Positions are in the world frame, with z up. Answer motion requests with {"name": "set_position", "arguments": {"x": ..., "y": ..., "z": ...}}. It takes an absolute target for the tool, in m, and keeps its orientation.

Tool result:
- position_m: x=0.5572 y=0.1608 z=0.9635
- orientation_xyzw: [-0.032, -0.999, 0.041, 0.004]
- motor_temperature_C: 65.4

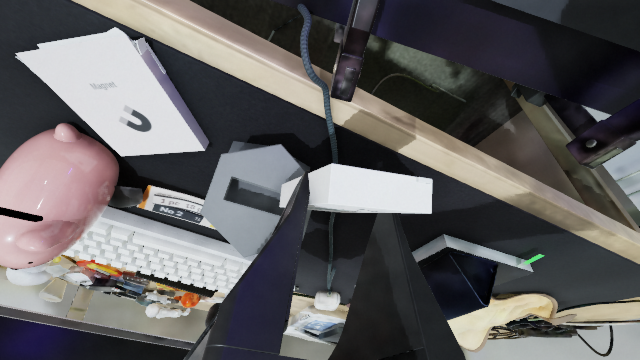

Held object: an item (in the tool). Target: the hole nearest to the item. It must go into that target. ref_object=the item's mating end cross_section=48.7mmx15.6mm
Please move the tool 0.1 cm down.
{"name": "set_position", "arguments": {"x": 0.5572, "y": 0.1608, "z": 0.9625}}
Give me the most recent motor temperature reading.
65.4 C
